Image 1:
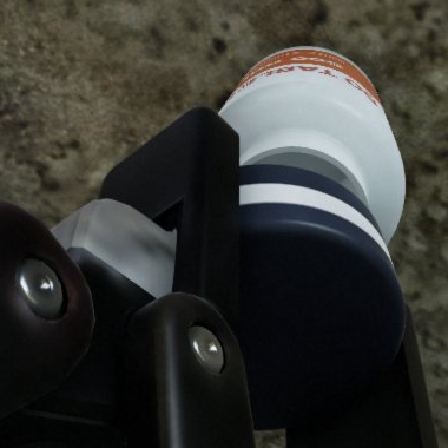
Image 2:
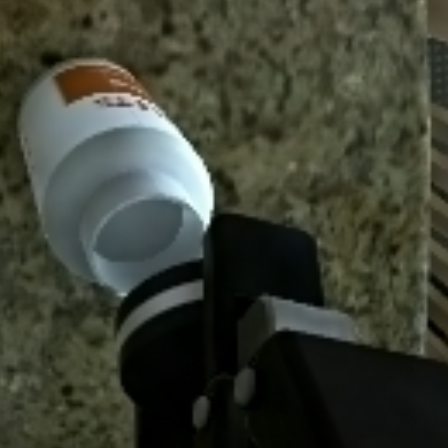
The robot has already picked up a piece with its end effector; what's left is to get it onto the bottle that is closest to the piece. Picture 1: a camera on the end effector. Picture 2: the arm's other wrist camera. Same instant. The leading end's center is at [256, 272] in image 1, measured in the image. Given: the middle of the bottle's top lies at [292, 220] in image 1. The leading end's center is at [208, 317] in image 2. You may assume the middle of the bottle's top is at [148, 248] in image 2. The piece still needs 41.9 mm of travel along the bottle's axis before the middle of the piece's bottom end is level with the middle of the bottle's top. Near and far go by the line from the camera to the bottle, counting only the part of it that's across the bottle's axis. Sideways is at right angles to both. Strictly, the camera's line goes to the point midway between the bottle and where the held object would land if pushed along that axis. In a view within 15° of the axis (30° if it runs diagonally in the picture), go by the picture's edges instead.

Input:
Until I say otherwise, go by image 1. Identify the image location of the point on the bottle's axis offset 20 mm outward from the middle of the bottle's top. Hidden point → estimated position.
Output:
[288, 256]
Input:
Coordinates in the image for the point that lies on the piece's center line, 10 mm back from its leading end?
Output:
[262, 317]
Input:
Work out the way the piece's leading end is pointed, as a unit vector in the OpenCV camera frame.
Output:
[-0.07, -0.53, 0.84]
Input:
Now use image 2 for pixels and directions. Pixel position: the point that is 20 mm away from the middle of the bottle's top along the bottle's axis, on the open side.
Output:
[169, 289]
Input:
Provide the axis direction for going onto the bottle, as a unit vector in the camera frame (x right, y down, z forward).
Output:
[-0.26, -0.58, 0.77]
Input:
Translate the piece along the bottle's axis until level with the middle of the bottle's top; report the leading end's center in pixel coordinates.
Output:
[157, 225]
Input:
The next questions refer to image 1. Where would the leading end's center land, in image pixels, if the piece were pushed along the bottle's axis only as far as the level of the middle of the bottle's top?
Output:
[273, 193]
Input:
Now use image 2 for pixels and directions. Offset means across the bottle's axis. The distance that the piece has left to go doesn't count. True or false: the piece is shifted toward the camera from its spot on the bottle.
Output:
True
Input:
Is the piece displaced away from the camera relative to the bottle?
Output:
No
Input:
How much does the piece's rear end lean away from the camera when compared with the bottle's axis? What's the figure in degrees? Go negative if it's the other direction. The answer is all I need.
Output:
14
